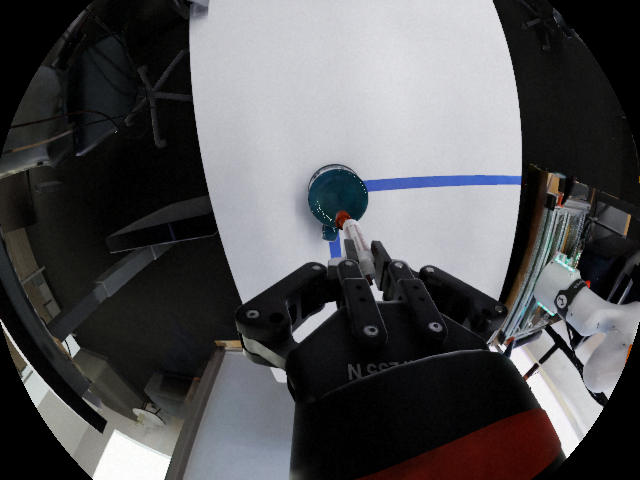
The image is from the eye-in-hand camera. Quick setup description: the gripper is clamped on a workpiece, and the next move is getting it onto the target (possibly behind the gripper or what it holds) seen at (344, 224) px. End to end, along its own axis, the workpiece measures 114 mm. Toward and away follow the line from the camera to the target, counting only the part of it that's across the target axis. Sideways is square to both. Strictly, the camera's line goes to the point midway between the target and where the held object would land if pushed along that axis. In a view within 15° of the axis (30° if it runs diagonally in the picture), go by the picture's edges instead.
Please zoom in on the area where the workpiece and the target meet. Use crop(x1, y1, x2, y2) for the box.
crop(310, 190, 410, 290)
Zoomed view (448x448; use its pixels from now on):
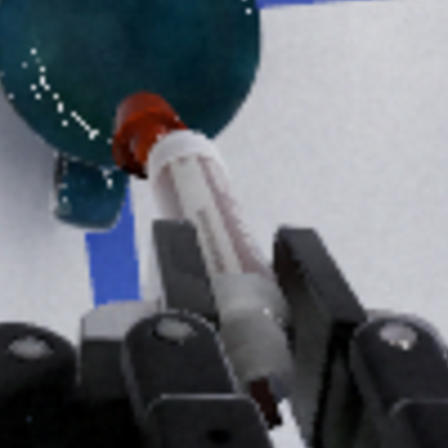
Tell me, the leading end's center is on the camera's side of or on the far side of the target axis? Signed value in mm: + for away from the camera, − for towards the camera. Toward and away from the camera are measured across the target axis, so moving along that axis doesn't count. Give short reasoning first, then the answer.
Leading end at x=183, y=166, target at x=154, y=152
Gap along the axis ≈ 1.7 mm
Pushed straight on, it lands at x=182, y=164
Its miss has a component of 19.7 px away from the camera
Scale that way ≈ 3.95 px/mm
Offset = 19.7 / 3.95 = 5.0 mm
Answer: 5.0
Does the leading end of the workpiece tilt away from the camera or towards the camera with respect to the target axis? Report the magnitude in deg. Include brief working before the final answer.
If it were straight, the workpiece would be seen about 20° from end-on
It's seen about 19° from end-on
Its rear end leans 20 - 19 = 1° towards the camera, so its leading end points away from the camera
Answer: away, 1°
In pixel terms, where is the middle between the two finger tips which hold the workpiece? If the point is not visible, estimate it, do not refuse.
x=227, y=276
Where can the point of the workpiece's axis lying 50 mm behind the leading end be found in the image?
x=212, y=247
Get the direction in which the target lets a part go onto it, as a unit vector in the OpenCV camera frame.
[0.01, -0.38, 0.93]
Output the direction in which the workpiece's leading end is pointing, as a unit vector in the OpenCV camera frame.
[0.02, -0.36, 0.93]
